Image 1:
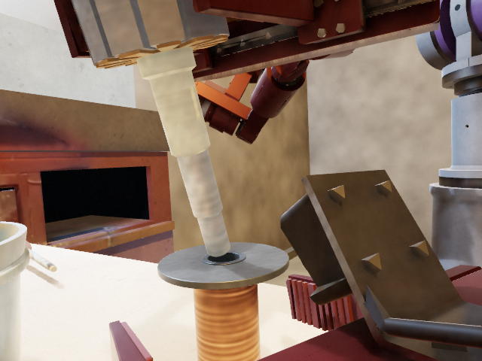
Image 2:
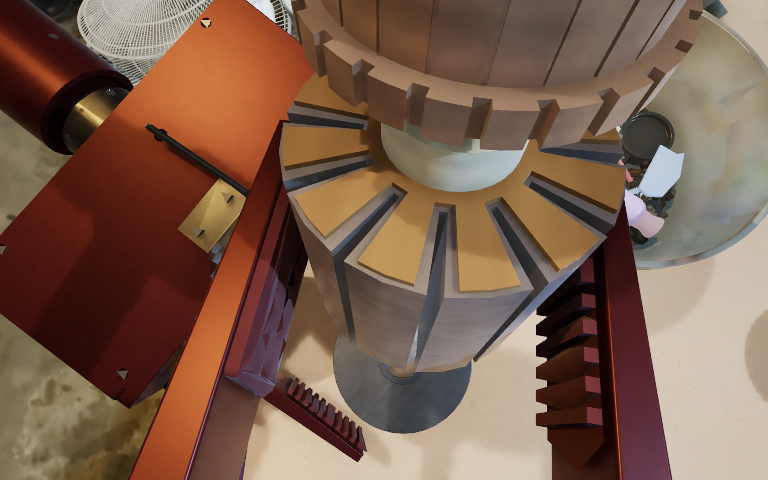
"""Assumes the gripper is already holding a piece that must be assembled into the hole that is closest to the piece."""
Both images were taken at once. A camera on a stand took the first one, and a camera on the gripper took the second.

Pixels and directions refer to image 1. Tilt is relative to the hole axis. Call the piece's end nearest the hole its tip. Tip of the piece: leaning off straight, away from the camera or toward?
Away
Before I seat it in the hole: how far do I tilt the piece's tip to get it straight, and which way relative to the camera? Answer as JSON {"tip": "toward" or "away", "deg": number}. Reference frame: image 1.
{"tip": "toward", "deg": 15}
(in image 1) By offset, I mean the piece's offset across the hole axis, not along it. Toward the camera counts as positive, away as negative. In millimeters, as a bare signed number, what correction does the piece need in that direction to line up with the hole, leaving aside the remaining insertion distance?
-2.6
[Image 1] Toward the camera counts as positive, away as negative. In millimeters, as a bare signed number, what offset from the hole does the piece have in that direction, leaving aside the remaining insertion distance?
2.6
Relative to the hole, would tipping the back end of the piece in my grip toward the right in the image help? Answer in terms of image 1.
Yes
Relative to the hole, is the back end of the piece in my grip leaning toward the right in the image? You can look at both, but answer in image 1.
No
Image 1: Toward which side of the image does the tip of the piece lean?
Right
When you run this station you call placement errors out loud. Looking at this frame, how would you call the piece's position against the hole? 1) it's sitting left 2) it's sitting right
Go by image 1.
1
